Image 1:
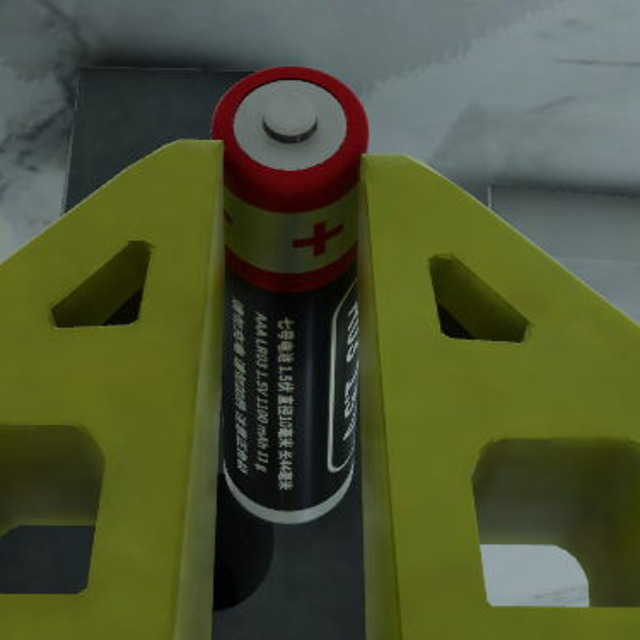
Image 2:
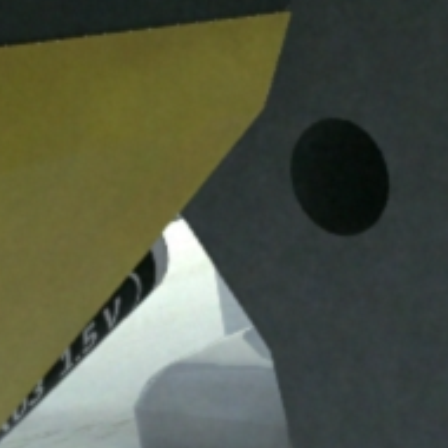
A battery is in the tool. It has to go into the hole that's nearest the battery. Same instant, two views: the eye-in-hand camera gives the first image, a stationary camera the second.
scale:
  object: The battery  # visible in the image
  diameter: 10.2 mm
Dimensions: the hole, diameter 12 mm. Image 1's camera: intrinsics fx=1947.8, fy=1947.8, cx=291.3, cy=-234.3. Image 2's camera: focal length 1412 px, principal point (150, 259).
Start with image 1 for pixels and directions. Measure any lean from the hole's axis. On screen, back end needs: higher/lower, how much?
Lower, 15°

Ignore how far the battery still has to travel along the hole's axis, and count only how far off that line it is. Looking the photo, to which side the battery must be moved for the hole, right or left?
Left

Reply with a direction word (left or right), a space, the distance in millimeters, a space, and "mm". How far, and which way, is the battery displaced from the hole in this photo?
right 3 mm

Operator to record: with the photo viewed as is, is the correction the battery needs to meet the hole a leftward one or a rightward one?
Leftward

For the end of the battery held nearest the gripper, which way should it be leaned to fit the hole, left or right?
right

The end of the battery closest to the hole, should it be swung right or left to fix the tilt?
It should be swung left.
